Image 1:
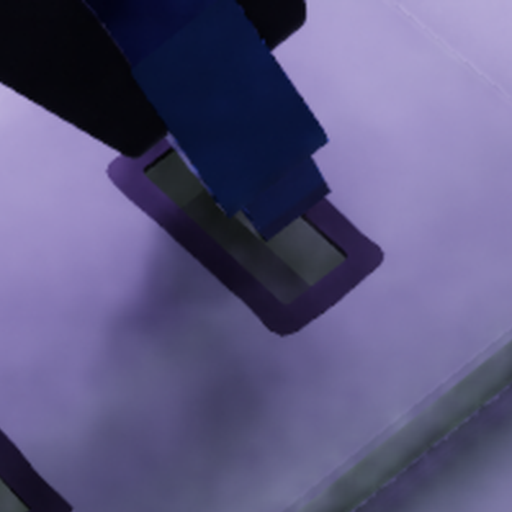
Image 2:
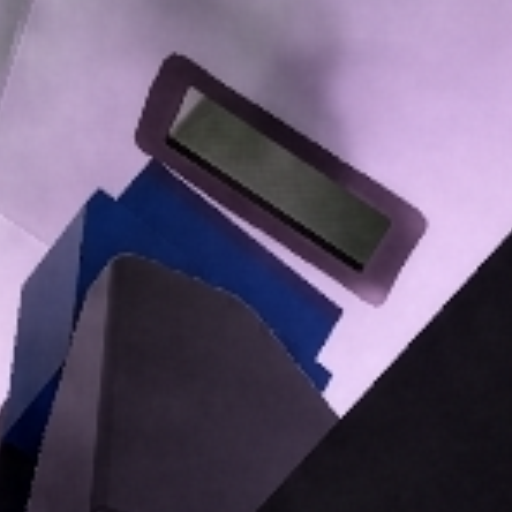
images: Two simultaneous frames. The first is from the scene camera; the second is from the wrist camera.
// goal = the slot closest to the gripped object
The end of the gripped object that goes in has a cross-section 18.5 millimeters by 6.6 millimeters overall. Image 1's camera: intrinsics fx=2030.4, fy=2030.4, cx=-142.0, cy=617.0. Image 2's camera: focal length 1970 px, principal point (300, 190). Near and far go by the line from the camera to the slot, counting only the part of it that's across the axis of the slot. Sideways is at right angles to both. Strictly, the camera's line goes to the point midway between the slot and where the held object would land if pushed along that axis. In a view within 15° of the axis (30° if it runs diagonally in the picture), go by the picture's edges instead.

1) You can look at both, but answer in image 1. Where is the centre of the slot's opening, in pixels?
(243, 212)

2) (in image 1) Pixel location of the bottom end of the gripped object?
(237, 141)

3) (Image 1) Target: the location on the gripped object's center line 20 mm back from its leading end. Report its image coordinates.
(167, 27)

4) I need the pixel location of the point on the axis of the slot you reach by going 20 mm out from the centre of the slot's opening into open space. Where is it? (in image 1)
(241, 73)

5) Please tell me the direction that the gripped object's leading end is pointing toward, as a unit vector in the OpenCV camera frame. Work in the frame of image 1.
[0.43, 0.23, 0.87]

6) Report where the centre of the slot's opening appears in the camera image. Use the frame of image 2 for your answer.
(275, 180)

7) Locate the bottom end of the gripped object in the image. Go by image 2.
(225, 261)

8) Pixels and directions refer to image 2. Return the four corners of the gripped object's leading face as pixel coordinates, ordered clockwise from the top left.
(153, 156), (344, 310), (296, 363), (108, 213)

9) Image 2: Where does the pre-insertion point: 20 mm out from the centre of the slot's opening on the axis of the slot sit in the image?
(146, 340)

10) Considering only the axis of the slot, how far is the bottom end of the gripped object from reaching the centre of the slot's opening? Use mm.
9.5 mm

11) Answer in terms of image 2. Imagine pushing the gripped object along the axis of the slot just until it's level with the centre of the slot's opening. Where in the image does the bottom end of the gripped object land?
(283, 189)

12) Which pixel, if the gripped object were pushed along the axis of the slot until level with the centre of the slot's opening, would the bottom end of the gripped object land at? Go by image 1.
(238, 203)

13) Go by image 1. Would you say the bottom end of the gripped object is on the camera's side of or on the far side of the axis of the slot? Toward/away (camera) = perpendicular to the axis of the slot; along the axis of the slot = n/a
Far side

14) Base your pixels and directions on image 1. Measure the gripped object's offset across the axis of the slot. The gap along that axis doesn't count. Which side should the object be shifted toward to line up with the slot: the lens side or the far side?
the lens side

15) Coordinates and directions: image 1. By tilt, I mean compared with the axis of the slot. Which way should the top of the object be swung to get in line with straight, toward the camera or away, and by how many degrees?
Away from the camera, 8°

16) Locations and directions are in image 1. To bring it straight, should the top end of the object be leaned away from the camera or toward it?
Lean it 8 degrees away from the camera.

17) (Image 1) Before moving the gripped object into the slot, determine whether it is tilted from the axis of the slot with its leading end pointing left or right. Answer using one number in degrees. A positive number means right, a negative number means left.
+15

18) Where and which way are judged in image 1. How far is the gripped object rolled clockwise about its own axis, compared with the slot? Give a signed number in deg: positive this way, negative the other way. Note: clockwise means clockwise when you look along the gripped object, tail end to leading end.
+9

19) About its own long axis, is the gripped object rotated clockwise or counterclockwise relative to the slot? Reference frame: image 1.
Clockwise
